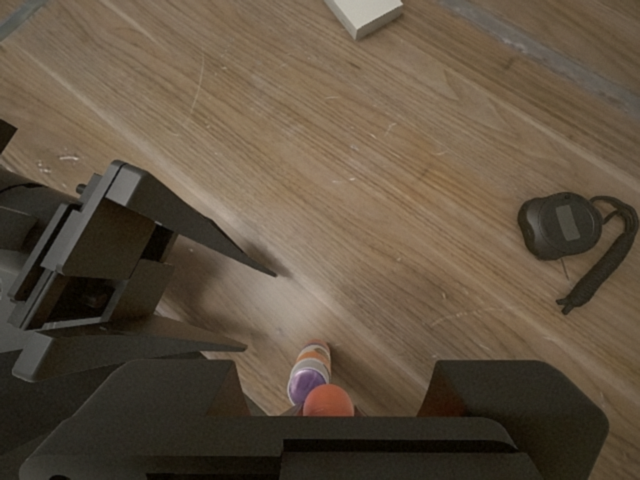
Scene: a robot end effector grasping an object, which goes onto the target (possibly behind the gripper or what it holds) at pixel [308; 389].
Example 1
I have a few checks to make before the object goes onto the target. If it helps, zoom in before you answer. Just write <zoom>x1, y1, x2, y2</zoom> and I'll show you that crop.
<zoom>260, 320, 420, 480</zoom>
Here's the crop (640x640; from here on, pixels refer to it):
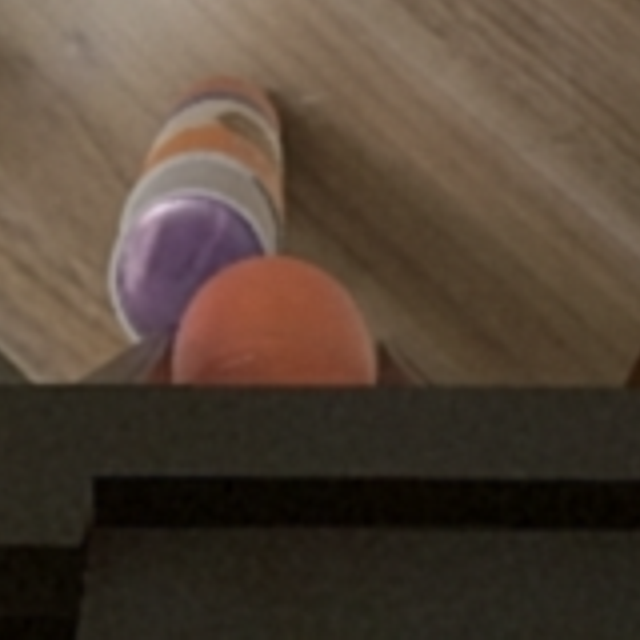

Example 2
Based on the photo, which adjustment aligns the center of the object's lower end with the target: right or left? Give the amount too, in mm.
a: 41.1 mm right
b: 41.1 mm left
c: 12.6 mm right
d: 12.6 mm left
d

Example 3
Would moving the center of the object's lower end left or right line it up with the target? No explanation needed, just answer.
Left

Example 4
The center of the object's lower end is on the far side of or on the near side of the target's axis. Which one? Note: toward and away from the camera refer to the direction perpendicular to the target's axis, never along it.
Far side

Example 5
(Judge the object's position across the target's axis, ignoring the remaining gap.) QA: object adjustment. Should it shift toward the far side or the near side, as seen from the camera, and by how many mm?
Near side, 5.8 mm

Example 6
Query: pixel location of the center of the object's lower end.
(272, 358)

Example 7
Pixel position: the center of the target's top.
(192, 277)

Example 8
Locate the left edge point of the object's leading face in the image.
(175, 346)

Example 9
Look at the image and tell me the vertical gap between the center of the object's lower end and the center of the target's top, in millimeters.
9.8 mm

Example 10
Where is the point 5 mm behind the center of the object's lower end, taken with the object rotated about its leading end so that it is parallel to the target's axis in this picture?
(272, 373)

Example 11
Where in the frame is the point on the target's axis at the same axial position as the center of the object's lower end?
(187, 301)

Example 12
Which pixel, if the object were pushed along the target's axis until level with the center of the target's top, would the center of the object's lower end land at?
(273, 331)
